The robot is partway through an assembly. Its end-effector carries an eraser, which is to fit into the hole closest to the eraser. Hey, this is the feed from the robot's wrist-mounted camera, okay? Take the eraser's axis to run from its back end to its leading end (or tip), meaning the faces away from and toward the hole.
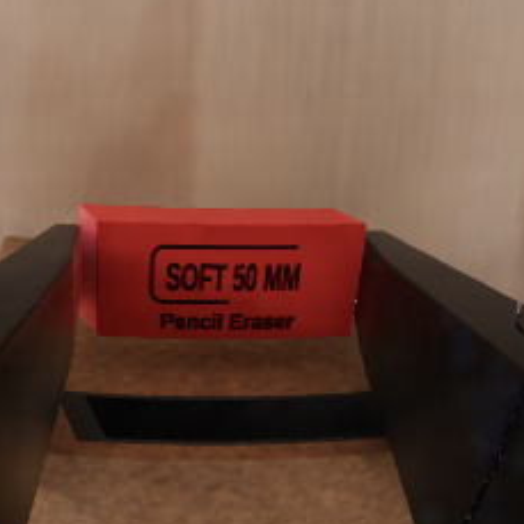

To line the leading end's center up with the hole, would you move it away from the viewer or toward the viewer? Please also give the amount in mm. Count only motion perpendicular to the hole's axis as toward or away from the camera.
12.9 mm toward
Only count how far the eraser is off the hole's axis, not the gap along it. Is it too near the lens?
No
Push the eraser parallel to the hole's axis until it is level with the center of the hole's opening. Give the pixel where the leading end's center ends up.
(209, 371)
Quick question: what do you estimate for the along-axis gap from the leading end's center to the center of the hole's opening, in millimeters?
8.6
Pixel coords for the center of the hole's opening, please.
(239, 419)
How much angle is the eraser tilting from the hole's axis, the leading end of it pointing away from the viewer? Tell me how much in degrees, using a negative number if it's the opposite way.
1
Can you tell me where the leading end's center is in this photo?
(213, 328)
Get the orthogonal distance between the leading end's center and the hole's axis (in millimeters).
14.0
